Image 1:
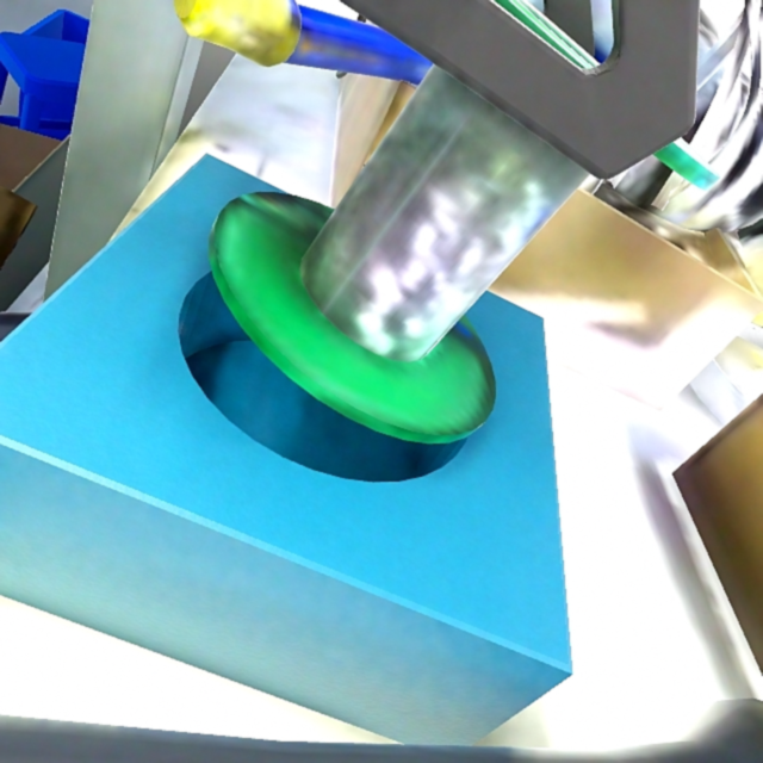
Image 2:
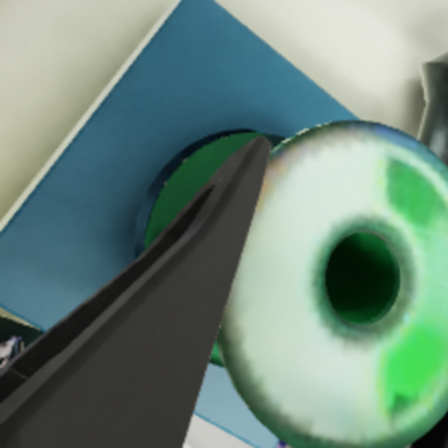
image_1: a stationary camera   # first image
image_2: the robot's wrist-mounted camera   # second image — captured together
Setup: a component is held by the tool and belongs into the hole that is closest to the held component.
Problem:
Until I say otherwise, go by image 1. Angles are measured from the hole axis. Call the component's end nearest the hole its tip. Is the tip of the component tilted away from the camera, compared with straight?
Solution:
No
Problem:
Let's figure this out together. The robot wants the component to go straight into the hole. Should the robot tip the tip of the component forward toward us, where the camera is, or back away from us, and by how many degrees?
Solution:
Back away from us, 4 degrees.
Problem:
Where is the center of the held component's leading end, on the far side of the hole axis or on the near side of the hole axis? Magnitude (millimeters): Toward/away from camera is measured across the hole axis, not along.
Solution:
0.4 mm to the near side
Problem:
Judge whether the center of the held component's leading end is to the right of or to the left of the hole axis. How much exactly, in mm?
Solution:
0.6 mm right
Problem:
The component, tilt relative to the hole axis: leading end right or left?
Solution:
Left
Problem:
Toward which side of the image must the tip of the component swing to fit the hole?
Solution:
Right
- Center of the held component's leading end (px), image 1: (361, 311)
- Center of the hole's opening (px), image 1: (336, 355)
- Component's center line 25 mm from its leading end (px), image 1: (422, 234)
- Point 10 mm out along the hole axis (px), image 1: (350, 327)
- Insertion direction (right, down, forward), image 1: [-0.41, 0.68, 0.61]
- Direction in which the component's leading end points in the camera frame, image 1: [-0.56, 0.64, 0.52]
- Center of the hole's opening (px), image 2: (240, 232)
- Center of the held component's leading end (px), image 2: (255, 244)
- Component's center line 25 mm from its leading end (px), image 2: (283, 252)
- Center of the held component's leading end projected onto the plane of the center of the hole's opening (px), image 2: (242, 232)
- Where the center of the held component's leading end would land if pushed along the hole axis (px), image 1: (337, 357)
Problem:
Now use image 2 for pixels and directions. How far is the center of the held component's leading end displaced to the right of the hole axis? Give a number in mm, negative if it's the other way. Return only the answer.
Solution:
+0.7
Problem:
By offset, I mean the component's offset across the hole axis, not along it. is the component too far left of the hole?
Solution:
no
